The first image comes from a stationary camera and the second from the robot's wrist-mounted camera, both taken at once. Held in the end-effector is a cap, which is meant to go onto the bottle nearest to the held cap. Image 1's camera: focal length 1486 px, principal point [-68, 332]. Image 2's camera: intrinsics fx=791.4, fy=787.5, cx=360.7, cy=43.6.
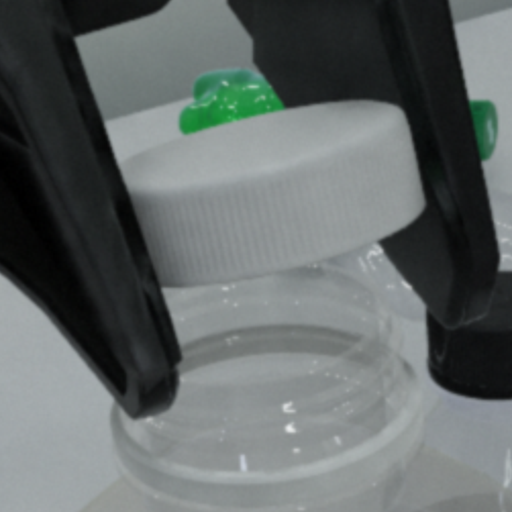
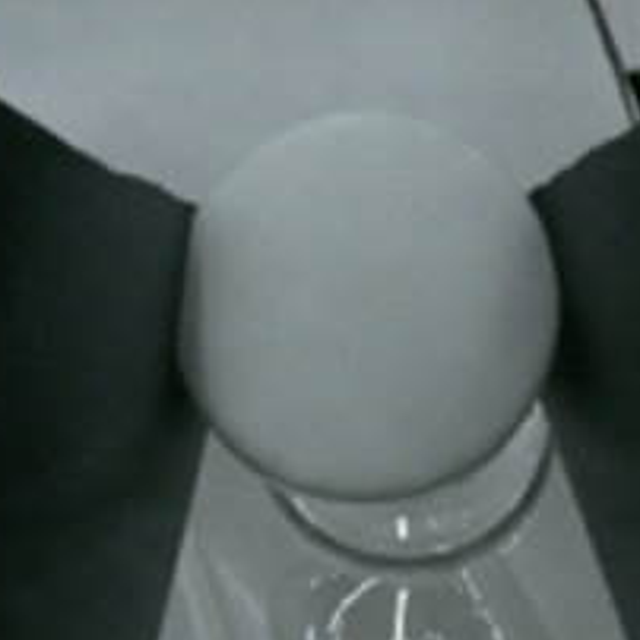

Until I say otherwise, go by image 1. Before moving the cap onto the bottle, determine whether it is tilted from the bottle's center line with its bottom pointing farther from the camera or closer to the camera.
Closer
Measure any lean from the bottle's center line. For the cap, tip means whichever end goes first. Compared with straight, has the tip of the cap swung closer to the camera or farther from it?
closer
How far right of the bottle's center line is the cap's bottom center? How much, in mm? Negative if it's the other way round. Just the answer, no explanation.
3
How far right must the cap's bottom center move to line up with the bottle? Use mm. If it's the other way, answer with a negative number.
-3
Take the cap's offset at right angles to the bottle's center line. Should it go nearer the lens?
Yes
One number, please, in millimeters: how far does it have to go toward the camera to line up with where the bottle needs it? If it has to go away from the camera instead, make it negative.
+1 mm
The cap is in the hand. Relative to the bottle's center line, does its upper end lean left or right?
Left
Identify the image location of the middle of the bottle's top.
[250, 317]
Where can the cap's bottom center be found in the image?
[266, 235]
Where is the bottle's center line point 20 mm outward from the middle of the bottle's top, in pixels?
[232, 175]
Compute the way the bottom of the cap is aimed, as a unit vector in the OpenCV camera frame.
[0.27, 0.93, 0.24]
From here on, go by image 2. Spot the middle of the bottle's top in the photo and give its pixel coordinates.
[399, 351]
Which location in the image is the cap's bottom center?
[366, 311]
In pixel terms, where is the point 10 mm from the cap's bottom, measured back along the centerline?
[364, 284]
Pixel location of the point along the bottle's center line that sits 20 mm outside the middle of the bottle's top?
[395, 267]
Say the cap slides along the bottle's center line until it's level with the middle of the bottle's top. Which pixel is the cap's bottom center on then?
[370, 353]
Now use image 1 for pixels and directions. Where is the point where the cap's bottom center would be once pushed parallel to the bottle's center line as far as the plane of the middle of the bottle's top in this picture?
[275, 310]
